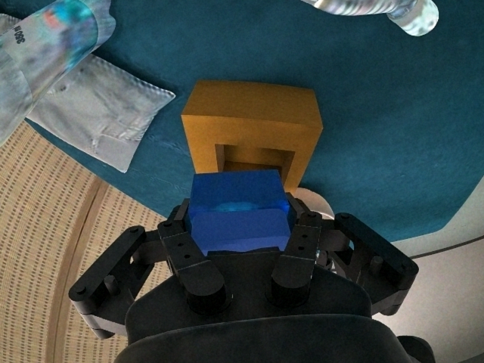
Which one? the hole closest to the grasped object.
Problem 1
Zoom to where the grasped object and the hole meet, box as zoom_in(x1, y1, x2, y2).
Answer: zoom_in(110, 60, 330, 280)
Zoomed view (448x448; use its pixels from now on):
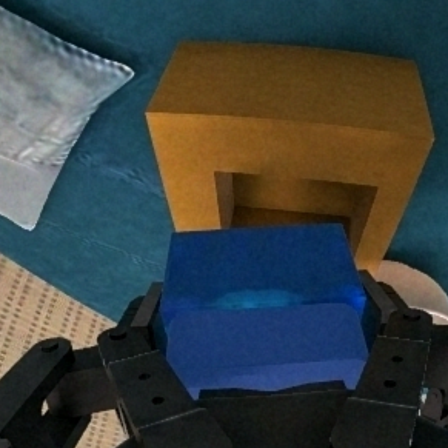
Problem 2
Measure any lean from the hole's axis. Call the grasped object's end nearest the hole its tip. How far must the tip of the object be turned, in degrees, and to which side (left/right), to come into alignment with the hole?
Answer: 9 degrees, right
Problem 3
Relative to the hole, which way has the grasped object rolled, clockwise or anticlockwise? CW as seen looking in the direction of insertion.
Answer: Anticlockwise
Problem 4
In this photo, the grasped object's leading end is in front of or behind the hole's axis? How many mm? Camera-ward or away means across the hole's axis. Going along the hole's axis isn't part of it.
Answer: In front, 4.9 mm
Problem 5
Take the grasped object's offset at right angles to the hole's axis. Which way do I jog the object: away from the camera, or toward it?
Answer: away
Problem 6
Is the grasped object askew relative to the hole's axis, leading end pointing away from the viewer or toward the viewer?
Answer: Away
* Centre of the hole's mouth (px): (291, 226)
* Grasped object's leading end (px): (259, 289)
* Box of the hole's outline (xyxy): [213, 170, 379, 269]
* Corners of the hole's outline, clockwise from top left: (213, 170), (379, 186), (350, 269), (224, 257)
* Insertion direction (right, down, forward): [0.10, -0.84, 0.53]
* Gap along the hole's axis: 36.4 mm
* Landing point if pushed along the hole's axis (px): (268, 217)
